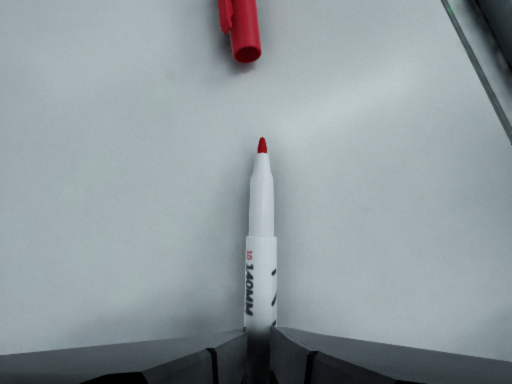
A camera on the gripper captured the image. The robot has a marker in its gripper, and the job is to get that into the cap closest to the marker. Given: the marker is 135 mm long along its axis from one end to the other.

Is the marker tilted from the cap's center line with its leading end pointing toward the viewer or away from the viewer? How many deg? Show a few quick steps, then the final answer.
If it were straight, the marker would be seen about 76° from end-on
It's seen about 66° from end-on
Its tail end leans 76 - 66 = 10° toward the viewer, so its leading end points away from the viewer
Final answer: 10° away
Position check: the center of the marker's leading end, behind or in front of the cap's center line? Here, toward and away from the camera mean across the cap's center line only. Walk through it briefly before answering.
Leading end at (262, 137), cap at (247, 55)
Gap along the axis ≈ 31.9 mm
Pushed straight in, it lands at (251, 49)
Its miss has a component of 4.6 px toward the viewer
Scale that way ≈ 1.68 px/mm
Offset = 4.6 / 1.68 = 2.7 mm
Final answer: in front
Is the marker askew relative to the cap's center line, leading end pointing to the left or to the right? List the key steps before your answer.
Leading end at (262, 137)
50 mm back along its center line: (261, 283)
If it were straight, that would be at (279, 275)
The difference has a component of 18.9 px to the left
At about 2.93 px/mm, that's 18.9 / 2.93 = 6.5 mm
Its tail end leans asin(6.5 / 50) = 7° that way, so its leading end points to the right
Final answer: right
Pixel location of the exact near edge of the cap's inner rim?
(246, 47)
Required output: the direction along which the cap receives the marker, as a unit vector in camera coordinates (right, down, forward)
[-0.13, -0.99, 0.01]
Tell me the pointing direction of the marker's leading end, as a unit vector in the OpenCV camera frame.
[0.01, -0.98, 0.18]
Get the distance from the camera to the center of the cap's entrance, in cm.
9.9 cm
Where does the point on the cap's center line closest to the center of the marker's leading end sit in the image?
(258, 139)
